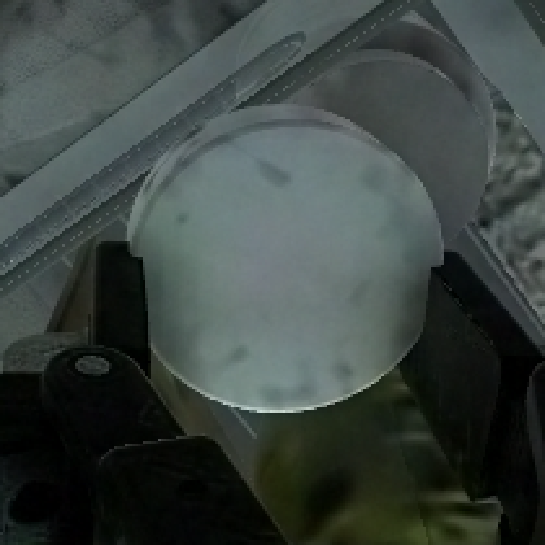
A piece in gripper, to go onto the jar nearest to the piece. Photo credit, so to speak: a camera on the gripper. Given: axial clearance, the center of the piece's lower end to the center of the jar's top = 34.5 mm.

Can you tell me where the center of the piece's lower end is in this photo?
(271, 246)
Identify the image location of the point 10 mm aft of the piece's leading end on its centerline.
(282, 265)
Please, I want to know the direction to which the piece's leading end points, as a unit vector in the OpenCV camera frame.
[0.01, -0.29, 0.96]
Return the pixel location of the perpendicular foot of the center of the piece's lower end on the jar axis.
(405, 230)
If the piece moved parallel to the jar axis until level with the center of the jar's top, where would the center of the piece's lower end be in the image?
(264, 183)
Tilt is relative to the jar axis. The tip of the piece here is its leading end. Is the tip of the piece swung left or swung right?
It's swung left.
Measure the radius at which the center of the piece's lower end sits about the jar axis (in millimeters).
20.9 mm
